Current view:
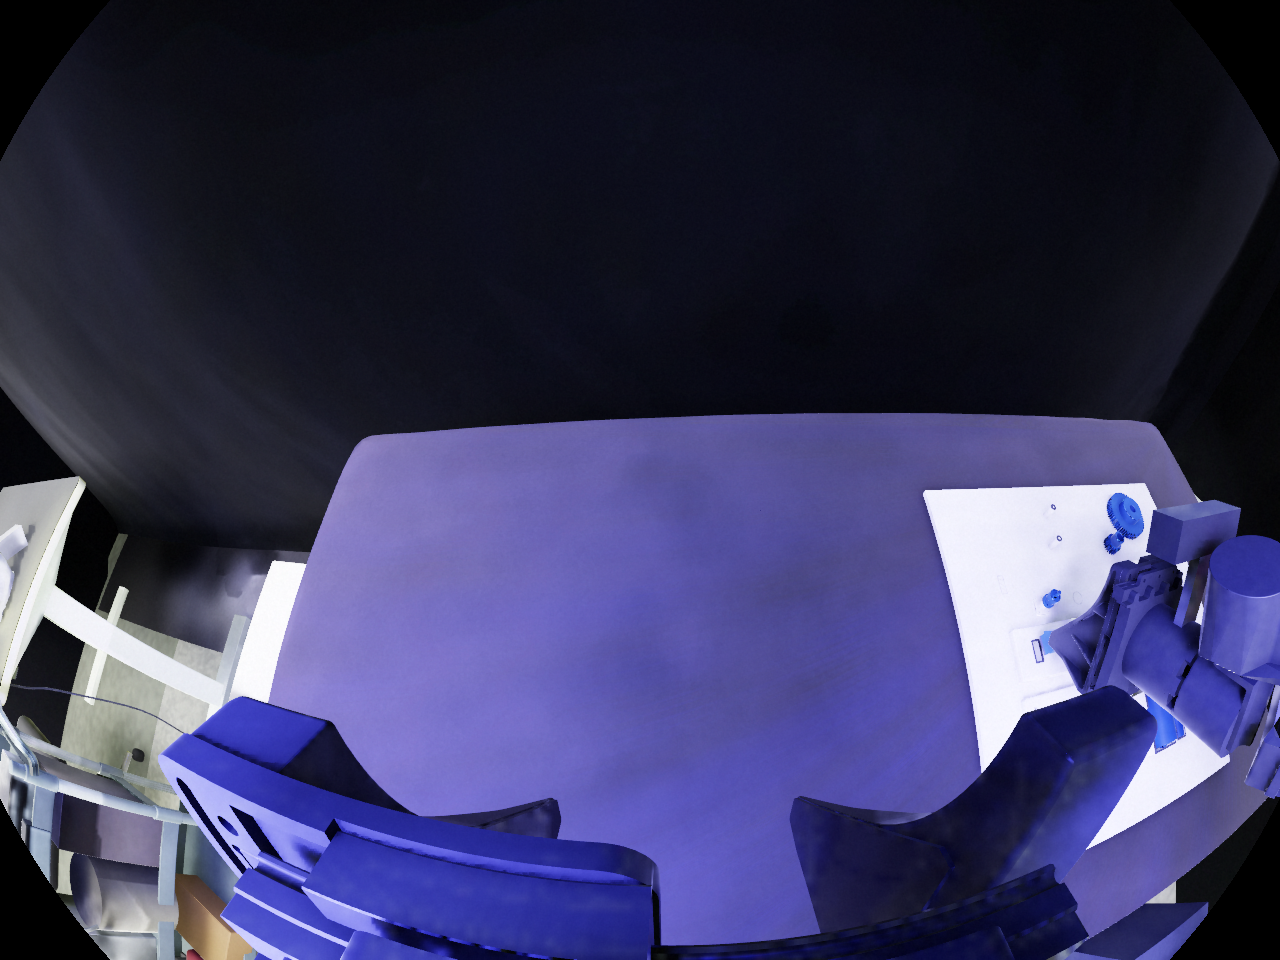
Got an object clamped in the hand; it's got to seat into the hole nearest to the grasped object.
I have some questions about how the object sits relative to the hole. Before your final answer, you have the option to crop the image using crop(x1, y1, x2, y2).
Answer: crop(990, 580, 1090, 680)
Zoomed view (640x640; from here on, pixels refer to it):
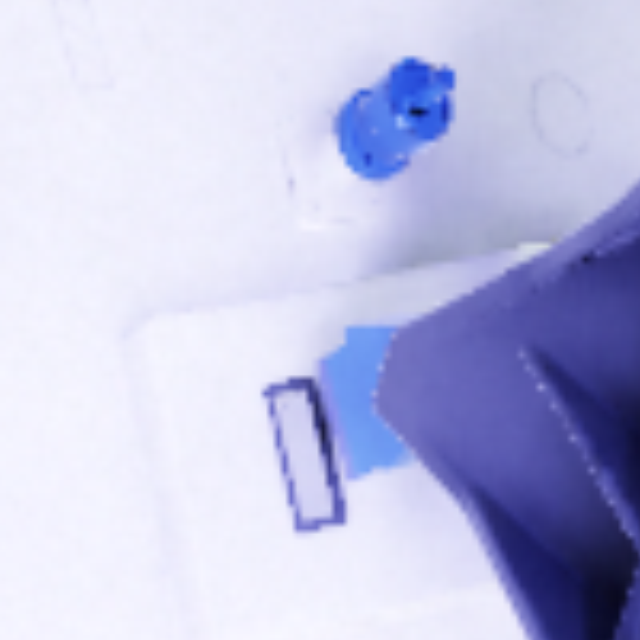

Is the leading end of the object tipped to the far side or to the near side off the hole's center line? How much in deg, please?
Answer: 0.4 deg to the near side

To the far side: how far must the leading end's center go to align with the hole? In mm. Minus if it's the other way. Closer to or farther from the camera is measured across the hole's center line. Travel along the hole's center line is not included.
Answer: 1.2

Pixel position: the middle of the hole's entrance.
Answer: (305, 454)

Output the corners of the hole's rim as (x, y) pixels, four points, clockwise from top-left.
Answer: (272, 394), (309, 387), (338, 513), (301, 521)

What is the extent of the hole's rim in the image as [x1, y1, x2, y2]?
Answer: [272, 387, 338, 521]

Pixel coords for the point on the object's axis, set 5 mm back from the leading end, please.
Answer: (368, 406)

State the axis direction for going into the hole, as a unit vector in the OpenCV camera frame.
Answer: [0.09, 0.59, 0.80]

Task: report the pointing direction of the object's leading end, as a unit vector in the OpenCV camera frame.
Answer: [0.08, 0.59, 0.80]

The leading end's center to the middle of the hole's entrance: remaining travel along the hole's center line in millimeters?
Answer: 13.0 mm

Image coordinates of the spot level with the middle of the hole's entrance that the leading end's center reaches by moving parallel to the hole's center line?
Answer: (297, 449)

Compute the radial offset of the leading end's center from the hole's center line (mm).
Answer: 1.7
